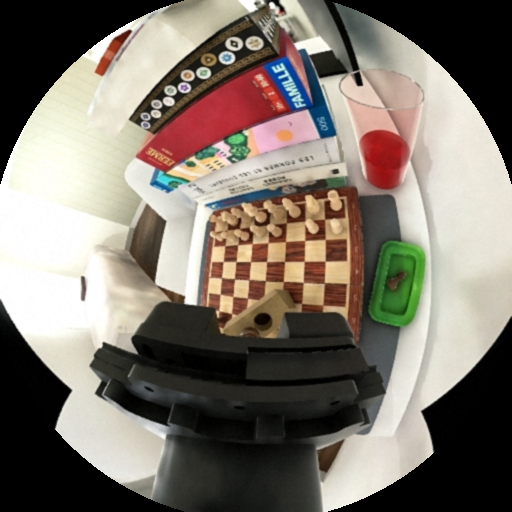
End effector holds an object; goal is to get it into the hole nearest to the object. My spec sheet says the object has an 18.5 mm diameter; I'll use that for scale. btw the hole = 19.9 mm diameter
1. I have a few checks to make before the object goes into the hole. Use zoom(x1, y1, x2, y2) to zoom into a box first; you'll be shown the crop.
zoom(200, 280, 300, 380)
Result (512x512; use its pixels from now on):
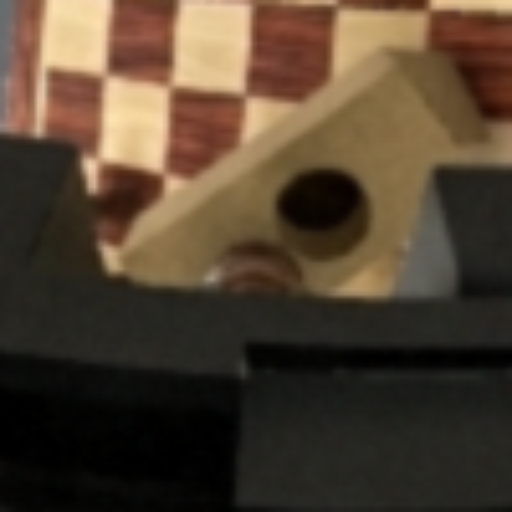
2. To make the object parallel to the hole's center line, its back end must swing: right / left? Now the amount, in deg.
Unclear from this view: probably between 35 deg left and 15 deg right. A closer look or another angle would help.
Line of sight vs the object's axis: 18 deg
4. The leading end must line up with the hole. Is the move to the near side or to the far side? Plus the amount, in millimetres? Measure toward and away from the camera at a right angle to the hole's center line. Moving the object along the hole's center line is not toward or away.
9.4 mm to the near side
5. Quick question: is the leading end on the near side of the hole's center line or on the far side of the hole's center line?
Far side
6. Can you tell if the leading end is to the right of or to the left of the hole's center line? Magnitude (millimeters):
14.4 mm left
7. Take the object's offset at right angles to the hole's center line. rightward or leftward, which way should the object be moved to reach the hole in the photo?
rightward
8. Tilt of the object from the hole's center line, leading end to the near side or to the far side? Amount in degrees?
Hard to tell from this view: somewhere between 16 deg to the near side and 35 deg to the far side. A closer look or another angle would help.
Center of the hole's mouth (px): [322, 215]
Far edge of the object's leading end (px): [259, 327]
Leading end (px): [255, 283]
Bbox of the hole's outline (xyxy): [274, 168, 371, 261]
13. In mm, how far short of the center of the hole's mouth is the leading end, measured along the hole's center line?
Unclear at this size: probably 9 to 29 mm. A closer look would settle it.
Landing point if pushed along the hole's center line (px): [255, 264]
